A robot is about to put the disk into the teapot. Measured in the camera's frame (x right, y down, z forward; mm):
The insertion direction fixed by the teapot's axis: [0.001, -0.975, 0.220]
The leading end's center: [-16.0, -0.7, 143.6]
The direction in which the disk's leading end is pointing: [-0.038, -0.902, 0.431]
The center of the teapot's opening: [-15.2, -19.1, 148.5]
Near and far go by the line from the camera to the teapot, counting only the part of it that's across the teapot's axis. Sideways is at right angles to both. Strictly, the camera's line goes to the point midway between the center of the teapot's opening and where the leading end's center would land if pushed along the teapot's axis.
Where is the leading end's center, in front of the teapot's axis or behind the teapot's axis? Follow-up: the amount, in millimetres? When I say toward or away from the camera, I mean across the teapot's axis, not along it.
in front, 0.6 mm

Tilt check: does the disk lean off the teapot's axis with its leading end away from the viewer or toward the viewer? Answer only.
away

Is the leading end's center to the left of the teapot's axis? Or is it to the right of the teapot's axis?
left

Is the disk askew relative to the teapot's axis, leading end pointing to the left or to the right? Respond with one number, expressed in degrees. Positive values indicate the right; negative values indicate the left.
-1
